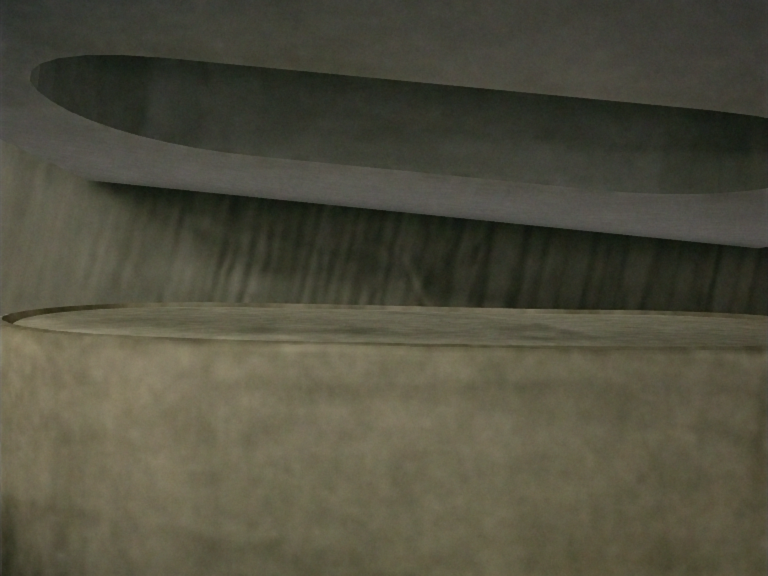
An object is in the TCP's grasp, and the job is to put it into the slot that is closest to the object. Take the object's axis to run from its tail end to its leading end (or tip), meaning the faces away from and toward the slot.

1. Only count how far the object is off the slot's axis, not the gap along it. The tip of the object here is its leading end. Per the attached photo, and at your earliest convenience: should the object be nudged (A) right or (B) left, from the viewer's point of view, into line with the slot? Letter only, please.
B

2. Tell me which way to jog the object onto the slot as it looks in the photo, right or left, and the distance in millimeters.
Left, 1.9 millimeters

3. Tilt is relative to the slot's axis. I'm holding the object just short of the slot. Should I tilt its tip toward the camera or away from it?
Away from the camera.

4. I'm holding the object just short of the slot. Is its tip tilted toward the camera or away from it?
Toward the camera.

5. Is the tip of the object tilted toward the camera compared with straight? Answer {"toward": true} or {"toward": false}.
{"toward": true}

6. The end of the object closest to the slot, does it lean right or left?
It leans left.

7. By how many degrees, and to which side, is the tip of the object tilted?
5° to the left

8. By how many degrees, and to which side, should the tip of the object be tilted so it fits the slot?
5° to the right

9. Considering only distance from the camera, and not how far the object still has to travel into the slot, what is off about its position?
It is too close to the camera

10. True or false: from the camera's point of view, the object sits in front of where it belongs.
True
